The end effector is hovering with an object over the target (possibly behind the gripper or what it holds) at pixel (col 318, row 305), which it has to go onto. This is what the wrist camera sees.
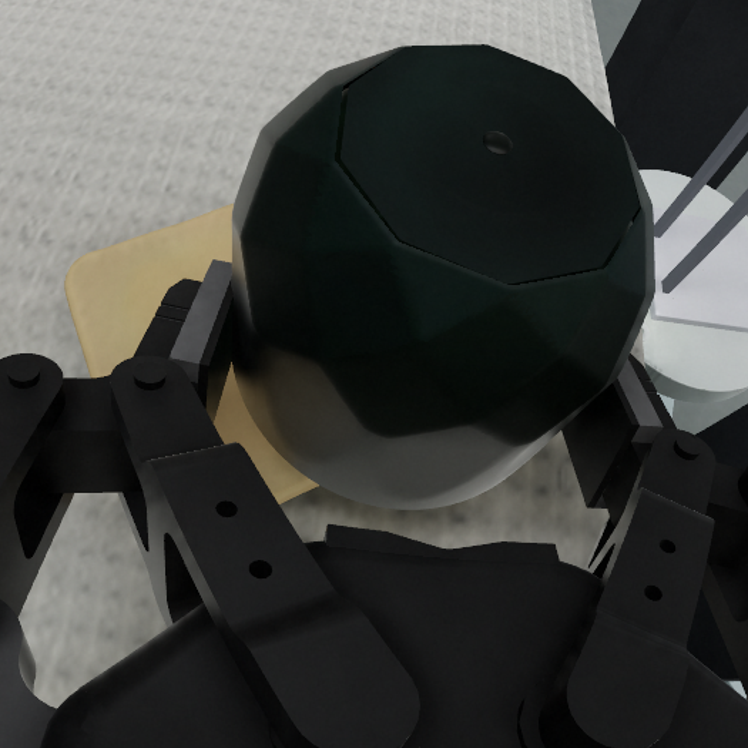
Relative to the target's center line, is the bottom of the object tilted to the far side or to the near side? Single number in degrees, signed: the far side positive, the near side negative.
-1
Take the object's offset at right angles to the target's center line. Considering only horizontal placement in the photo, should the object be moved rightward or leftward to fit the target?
It should be moved leftward.
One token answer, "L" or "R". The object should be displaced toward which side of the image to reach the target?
L
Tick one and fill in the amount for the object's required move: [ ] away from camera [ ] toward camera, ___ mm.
Away from camera, 6.9 mm
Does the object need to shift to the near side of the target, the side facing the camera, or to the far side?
far
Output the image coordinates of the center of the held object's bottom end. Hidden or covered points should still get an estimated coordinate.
(403, 341)
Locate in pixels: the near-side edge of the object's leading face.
(356, 502)
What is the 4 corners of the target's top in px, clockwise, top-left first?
(52, 261), (436, 135), (580, 336), (153, 543)
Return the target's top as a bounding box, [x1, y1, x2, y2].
[52, 135, 580, 543]
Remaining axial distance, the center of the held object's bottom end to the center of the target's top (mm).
9.8 mm
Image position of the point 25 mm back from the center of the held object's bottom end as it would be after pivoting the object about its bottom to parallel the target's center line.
(429, 287)
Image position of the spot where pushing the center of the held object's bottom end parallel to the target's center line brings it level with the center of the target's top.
(395, 358)
